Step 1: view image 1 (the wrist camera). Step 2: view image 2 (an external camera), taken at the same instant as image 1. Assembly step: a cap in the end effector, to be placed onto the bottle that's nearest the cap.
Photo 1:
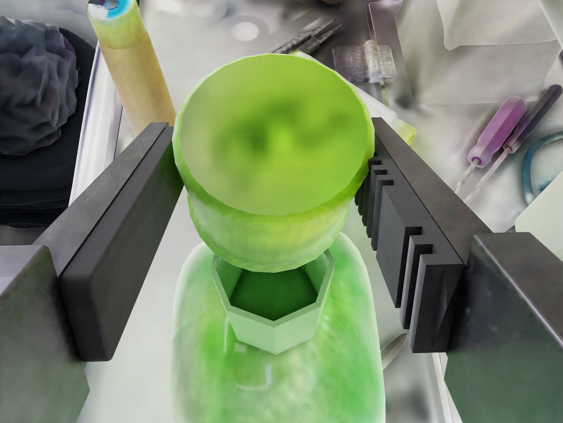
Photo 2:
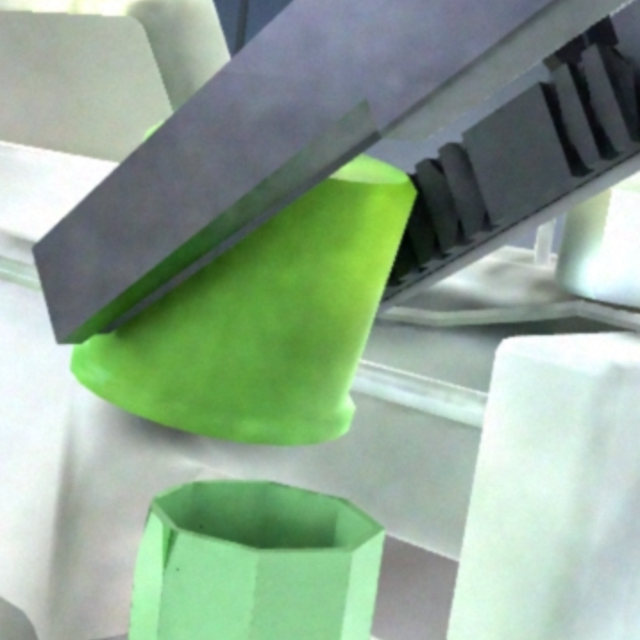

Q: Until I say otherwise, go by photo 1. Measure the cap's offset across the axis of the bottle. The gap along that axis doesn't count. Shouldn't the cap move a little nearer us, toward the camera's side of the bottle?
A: Yes
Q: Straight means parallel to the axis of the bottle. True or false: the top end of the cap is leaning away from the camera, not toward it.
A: False
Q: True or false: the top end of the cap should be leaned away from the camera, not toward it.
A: True
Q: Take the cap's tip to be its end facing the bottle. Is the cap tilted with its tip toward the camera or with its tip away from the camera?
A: It's tilted 9° with its tip away from the camera.
